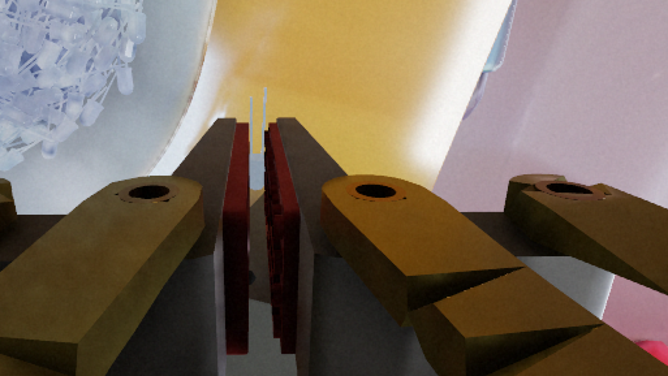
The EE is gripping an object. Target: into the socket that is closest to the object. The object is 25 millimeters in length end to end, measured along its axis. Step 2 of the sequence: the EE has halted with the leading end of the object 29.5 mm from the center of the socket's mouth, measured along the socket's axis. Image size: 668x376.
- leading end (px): (255, 189)
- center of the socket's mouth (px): (239, 277)
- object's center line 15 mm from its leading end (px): (257, 131)
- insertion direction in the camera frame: [-0.02, 0.92, 0.39]
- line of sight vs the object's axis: 66°
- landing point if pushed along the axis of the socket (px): (253, 287)
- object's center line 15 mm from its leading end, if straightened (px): (256, 131)
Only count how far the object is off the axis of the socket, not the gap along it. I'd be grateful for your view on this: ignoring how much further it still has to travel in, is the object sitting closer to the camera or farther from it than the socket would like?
closer
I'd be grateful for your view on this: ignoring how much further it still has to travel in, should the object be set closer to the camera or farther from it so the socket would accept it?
farther
